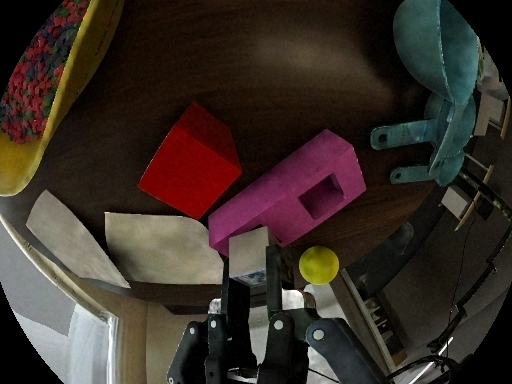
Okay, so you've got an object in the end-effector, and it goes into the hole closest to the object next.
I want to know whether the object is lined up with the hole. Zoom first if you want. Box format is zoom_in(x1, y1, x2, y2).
zoom_in(200, 190, 310, 300)
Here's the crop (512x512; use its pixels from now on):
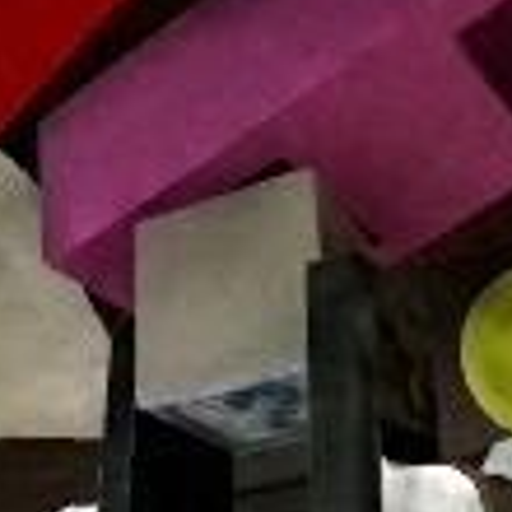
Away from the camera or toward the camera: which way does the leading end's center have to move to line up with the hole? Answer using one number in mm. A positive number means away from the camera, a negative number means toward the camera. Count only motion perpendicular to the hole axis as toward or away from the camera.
6.6
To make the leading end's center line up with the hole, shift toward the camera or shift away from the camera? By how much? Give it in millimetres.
6.6 mm away
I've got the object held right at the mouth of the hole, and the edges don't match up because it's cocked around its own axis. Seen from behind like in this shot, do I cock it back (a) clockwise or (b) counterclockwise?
b
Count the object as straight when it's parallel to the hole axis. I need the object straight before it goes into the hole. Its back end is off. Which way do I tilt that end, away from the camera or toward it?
Toward the camera.
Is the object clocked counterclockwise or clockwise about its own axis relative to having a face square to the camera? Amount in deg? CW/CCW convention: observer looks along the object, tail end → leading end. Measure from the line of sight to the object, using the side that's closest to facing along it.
22° counterclockwise
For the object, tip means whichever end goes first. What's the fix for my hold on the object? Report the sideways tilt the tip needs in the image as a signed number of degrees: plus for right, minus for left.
-7°
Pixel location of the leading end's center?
(262, 238)
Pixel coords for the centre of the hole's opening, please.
(262, 249)
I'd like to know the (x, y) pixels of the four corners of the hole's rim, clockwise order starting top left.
(128, 253), (279, 154), (385, 242), (248, 324)
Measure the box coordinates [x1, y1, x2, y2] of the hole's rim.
[128, 154, 385, 324]
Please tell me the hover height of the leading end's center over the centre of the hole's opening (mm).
3.1
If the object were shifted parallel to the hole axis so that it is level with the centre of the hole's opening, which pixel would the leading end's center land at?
(258, 222)
